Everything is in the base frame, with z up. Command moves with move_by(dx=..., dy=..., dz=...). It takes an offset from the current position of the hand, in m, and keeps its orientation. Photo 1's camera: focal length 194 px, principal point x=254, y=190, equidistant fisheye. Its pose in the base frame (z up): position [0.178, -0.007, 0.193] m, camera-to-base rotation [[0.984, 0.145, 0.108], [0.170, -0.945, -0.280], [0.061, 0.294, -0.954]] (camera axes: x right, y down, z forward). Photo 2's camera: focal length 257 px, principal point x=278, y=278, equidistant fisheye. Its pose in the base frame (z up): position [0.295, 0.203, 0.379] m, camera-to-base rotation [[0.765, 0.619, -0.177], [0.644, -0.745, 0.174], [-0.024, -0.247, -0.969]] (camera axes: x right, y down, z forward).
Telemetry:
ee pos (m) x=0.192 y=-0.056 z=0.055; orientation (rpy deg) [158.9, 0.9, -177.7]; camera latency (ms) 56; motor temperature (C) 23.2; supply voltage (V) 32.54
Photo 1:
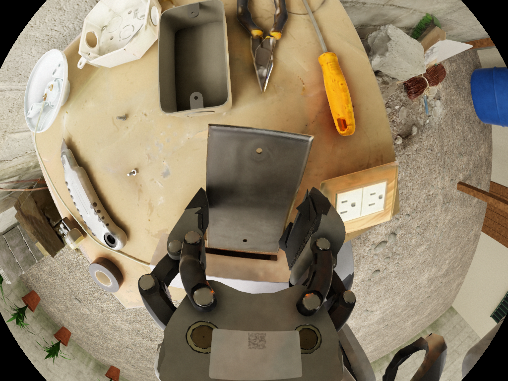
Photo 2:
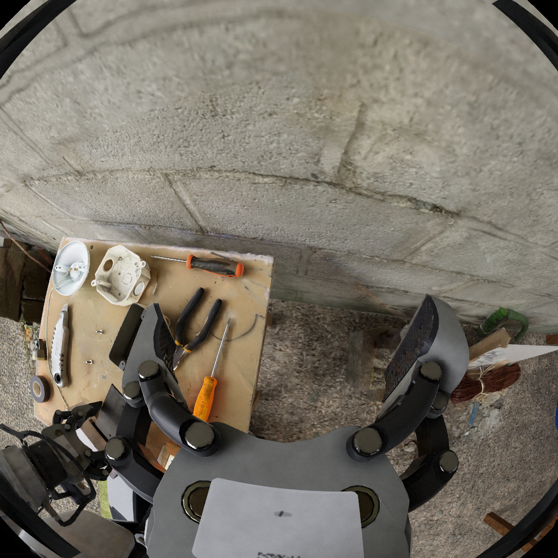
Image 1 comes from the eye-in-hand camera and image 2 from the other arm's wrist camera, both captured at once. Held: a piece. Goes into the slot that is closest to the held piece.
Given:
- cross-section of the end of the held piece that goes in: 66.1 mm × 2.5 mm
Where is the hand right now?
x=0.192 y=-0.056 z=0.055

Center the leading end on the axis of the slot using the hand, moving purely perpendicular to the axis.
move_by(dx=-0.006, dy=0.000, dz=-0.001)
